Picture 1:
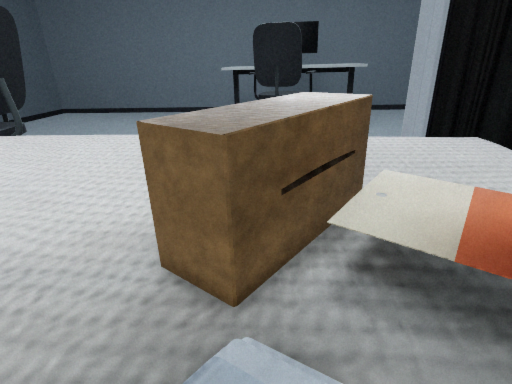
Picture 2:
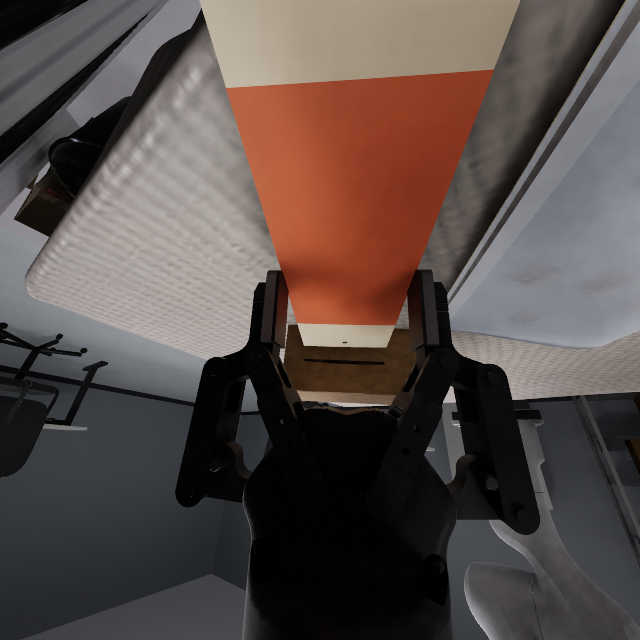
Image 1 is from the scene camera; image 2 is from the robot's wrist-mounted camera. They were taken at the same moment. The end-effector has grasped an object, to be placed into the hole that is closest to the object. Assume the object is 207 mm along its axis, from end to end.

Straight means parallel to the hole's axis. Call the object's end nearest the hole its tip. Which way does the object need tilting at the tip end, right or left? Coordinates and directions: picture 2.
Left

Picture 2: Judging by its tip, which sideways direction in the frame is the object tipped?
Right

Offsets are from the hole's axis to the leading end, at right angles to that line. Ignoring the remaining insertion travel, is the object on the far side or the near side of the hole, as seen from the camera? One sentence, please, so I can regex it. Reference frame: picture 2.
It is on the far side.

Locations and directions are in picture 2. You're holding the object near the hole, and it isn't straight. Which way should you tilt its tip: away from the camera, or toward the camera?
away

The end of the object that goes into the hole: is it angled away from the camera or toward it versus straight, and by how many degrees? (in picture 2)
Toward the camera, 2°
